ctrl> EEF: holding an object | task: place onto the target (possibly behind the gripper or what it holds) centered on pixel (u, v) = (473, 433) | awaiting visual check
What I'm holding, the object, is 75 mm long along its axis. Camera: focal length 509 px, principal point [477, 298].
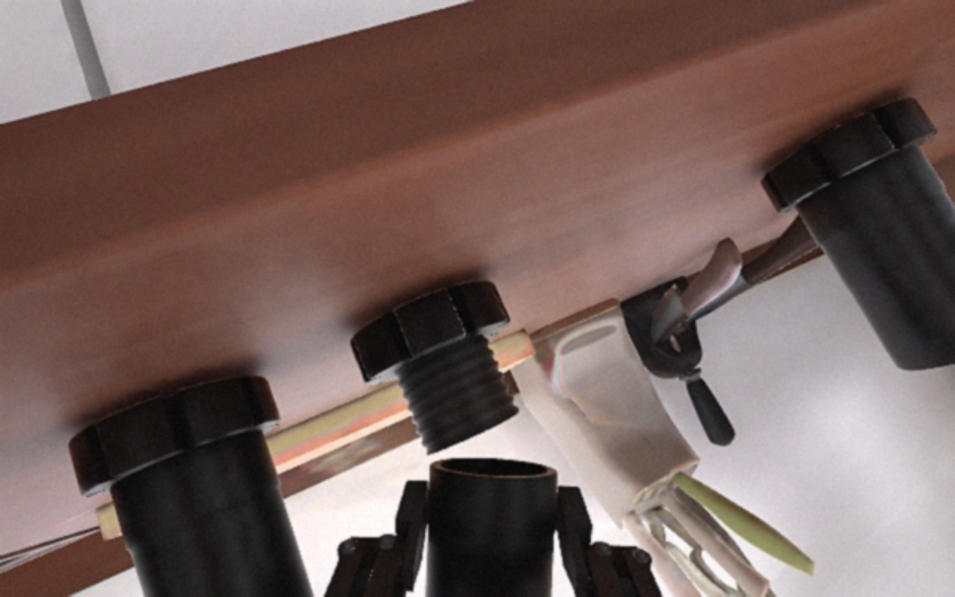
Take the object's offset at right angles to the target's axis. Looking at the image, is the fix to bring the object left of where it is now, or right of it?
The fix is to bring it left.
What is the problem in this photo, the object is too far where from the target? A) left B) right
B
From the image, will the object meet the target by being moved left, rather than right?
Yes
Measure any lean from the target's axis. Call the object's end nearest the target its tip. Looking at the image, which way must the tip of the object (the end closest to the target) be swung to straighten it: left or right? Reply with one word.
left
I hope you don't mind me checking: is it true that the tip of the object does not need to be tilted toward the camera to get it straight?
Yes
